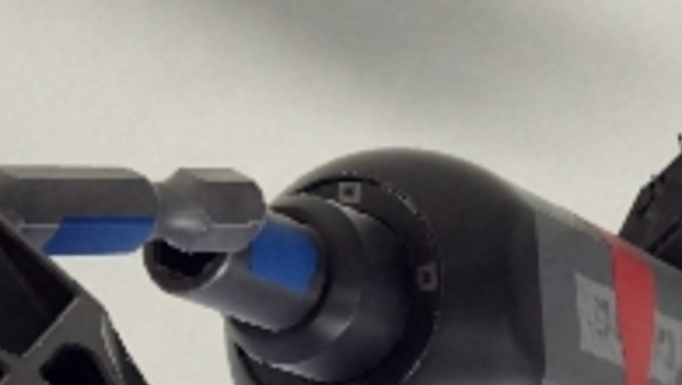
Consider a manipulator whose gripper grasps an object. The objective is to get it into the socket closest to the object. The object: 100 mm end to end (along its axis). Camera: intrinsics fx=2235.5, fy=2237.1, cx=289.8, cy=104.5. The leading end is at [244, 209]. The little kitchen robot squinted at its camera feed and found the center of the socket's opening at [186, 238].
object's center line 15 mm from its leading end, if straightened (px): [139, 165]
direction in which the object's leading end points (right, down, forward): [0.73, 0.03, 0.68]
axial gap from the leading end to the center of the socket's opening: 4 mm
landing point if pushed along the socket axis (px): [268, 219]

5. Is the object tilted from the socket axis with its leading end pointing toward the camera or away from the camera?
toward

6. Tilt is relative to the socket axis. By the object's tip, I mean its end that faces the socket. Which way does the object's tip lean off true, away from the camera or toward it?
Toward

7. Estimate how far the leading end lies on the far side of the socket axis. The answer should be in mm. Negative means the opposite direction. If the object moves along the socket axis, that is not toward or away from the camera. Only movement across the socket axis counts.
-8

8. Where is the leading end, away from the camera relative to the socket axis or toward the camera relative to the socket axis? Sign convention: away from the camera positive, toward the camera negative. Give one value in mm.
-8

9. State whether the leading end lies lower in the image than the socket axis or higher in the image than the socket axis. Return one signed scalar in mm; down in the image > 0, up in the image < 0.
-4

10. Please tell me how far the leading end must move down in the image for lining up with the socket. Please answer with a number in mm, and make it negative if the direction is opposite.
4

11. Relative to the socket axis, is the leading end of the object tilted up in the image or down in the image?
up

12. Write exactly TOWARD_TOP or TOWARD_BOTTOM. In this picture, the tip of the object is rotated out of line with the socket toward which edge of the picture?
TOWARD_TOP
